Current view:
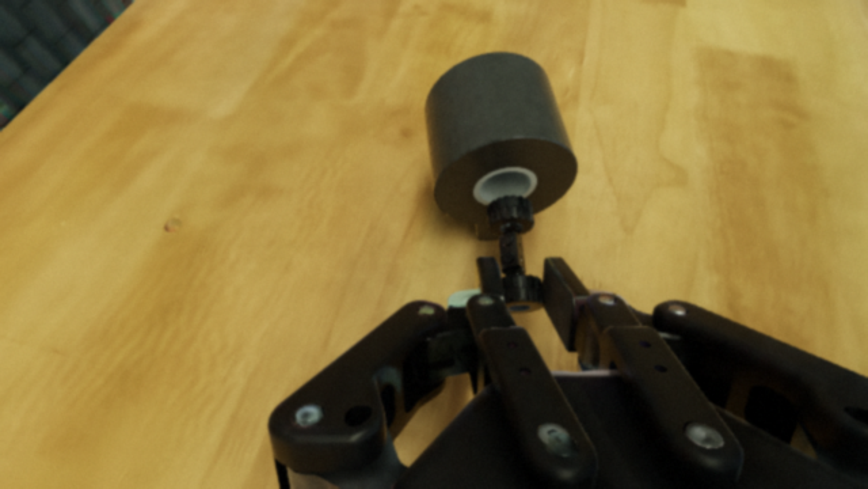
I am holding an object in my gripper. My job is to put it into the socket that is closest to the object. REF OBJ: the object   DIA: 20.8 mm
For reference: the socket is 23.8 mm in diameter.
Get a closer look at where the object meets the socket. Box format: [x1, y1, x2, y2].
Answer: [380, 100, 630, 350]
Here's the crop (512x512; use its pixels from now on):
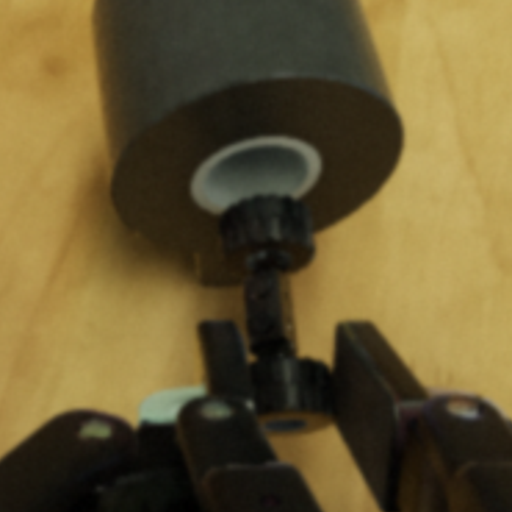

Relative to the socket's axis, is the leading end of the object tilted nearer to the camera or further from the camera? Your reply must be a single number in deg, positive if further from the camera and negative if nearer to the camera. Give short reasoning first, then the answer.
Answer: Leading end at [263, 216]
30 mm back along its center line: [276, 339]
If it were straight, that would be at [290, 335]
The difference has a component of 1.9 px further from the camera
At about 1.9 px/mm, that's 1.9 / 1.9 = 1.0 mm
Its back end leans asin(1.0 / 30) = 2° that way, so its leading end points nearer to the camera
Final answer: -2

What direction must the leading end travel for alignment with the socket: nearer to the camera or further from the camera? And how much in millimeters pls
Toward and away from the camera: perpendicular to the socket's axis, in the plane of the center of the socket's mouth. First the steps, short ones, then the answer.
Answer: Leading end at [263, 216], socket at [255, 179]
Gap along the axis ≈ 6.0 mm
Pushed straight in, it lands at [259, 194]
Its miss has a component of 16.1 px further from the camera
Scale that way ≈ 2.46 px/mm
Offset = 16.1 / 2.46 = 6.5 mm
Final answer: Nearer, 6.5 mm

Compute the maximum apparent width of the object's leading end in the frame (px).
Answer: 92 px

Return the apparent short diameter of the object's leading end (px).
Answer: 45 px

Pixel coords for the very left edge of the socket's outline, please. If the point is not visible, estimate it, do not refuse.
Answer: [203, 192]

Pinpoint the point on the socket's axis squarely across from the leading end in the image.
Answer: [260, 201]

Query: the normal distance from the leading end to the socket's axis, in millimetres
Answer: 6.6 mm
